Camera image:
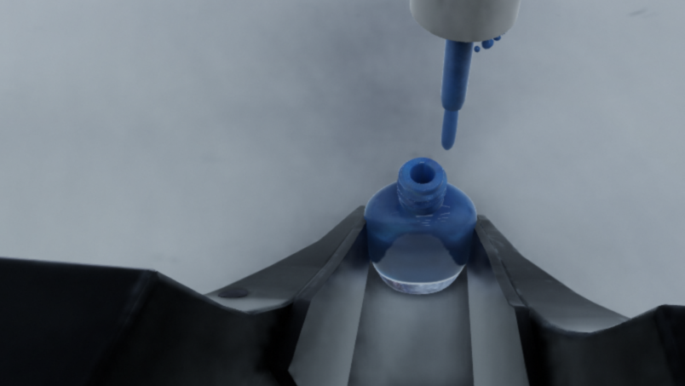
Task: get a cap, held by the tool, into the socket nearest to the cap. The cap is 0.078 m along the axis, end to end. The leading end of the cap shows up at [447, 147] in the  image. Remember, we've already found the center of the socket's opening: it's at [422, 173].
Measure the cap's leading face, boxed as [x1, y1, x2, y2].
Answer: [440, 142, 453, 152]
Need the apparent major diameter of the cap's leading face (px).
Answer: 13 px
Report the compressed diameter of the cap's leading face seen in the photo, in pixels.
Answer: 10 px
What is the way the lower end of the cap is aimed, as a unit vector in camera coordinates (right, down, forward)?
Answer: [-0.04, 0.57, 0.82]
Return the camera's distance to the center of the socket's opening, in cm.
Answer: 11.5 cm
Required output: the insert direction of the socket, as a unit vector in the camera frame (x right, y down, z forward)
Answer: [-0.05, 0.58, 0.81]
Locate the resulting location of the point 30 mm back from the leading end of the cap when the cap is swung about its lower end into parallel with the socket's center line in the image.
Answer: [461, 28]
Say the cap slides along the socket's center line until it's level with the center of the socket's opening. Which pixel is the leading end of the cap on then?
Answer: [441, 190]
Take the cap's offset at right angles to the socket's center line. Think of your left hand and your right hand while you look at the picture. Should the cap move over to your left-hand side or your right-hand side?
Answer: It should move over to the left-hand side.
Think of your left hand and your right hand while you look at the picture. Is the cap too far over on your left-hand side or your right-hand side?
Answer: It's too far over on the right-hand side.
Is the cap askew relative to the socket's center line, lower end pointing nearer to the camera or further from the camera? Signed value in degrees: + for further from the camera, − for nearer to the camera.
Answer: 1
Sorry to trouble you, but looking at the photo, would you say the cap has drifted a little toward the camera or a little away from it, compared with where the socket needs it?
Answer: toward
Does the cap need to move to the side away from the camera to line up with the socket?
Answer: Yes
